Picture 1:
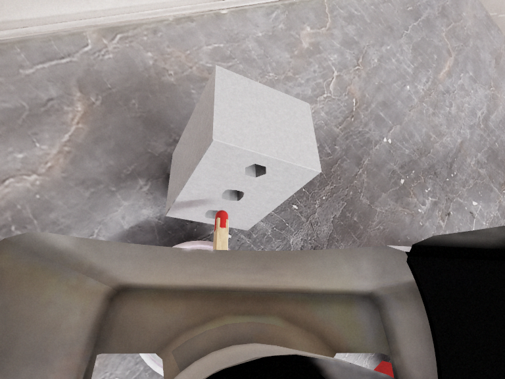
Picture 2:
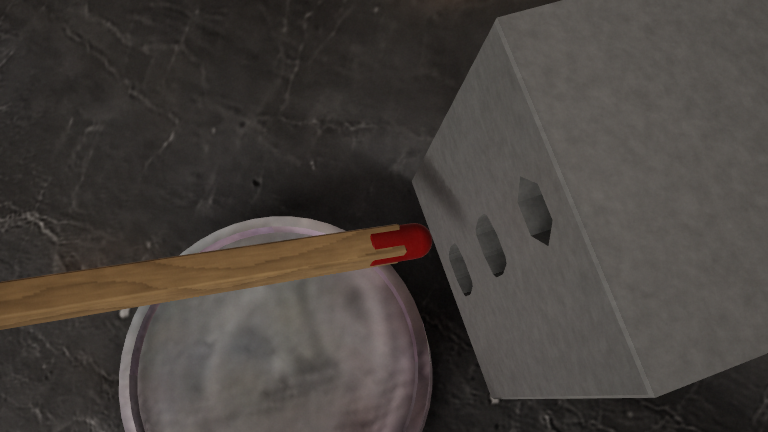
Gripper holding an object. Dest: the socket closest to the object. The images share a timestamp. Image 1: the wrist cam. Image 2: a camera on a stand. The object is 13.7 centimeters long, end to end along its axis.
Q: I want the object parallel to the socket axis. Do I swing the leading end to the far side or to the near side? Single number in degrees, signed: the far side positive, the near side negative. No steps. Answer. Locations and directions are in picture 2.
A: -12

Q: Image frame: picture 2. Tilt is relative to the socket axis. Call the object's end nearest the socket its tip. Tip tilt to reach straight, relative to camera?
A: 12° toward the camera.

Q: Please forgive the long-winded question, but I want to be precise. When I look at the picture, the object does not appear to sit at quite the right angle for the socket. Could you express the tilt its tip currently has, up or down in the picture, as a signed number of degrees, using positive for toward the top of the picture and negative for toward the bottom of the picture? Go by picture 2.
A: -8°

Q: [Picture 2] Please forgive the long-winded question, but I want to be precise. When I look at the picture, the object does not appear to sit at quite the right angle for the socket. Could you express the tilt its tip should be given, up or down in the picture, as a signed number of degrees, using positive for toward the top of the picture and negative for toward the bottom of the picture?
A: +8°

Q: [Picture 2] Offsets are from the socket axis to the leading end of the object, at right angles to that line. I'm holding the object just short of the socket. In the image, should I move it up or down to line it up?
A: down

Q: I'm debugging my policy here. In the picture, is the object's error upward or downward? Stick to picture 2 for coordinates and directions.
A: Upward

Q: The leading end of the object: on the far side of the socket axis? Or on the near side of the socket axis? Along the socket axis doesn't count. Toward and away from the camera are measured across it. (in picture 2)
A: Far side

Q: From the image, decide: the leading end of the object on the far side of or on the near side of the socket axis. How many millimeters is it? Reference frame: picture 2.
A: Far side, 2.7 mm

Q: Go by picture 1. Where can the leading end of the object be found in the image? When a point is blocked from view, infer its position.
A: (222, 211)

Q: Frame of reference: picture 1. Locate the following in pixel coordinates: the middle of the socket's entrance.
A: (232, 195)

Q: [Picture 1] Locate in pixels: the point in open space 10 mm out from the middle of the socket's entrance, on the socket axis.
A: (232, 210)

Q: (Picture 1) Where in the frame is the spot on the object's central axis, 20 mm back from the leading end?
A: (220, 241)

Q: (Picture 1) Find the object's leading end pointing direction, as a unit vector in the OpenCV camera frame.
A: [-0.04, -0.71, 0.71]

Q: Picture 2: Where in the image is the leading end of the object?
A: (430, 238)

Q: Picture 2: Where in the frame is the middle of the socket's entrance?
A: (490, 245)

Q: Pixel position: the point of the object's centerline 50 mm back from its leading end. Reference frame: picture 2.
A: (177, 278)

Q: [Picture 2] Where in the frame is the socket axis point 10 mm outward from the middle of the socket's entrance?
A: (444, 261)

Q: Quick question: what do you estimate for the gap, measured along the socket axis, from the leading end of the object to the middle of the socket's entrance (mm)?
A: 10.6 mm

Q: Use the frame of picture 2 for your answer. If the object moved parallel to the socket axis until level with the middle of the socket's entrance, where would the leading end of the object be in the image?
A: (478, 222)

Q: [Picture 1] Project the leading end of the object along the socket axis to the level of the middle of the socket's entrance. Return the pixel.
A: (222, 195)

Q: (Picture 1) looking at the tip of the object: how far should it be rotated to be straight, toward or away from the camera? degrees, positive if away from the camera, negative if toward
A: -14°

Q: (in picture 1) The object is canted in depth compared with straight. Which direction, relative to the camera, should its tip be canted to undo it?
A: Toward the camera
